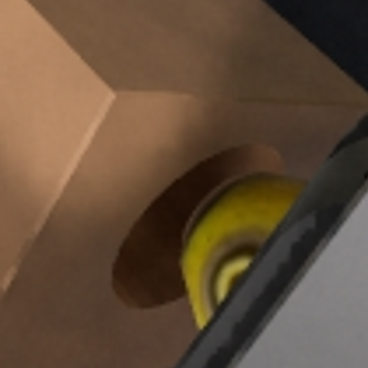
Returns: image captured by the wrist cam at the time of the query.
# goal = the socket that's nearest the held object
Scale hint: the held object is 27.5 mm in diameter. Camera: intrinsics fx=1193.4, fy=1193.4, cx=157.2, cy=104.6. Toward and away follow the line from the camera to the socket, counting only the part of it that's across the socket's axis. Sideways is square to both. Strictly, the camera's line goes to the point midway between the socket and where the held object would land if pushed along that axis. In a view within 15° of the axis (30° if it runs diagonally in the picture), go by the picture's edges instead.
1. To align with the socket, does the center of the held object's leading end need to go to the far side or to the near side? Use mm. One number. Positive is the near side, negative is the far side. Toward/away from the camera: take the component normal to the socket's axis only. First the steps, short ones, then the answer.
Leading end at [214, 209], socket at [200, 228]
Gap along the axis ≈ 3.0 mm
Pushed straight in, it lands at [201, 195]
Its miss has a component of 23.6 px to the near side
Scale that way ≈ 3.3 px/mm
Offset = 23.6 / 3.3 = 7.2 mm
Final answer: -7.2
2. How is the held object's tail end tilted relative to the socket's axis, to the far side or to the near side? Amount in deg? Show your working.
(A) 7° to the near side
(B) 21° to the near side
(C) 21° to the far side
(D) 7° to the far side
If it were straight, the held object would be seen about 63° from end-on
It's seen about 70° from end-on
Its tail end leans 70 - 63 = 7° to the far side, so its leading end points to the near side
Final answer: D
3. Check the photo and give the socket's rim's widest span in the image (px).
218
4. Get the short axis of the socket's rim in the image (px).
99
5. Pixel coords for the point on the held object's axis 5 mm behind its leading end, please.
[240, 233]
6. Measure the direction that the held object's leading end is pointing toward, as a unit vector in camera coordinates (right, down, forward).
[-0.67, -0.60, 0.43]
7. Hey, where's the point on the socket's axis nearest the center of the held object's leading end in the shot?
[213, 242]
